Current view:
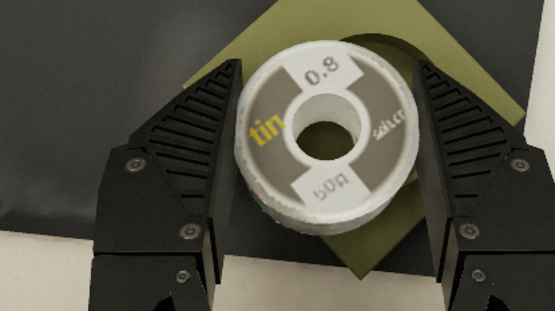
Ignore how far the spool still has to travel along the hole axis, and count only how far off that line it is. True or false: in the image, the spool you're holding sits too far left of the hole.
True

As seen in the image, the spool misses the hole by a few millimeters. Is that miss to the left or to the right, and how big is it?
To the left, 17 mm

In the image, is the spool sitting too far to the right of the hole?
No

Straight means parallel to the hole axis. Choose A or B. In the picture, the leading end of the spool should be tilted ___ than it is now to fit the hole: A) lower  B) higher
B

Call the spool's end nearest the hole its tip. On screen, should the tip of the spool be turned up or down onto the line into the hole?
up

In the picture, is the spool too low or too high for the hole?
It's too low in the picture.

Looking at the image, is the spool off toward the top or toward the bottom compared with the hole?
It's off toward the bottom of the image.

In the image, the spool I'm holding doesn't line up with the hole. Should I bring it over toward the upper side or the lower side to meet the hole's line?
upper
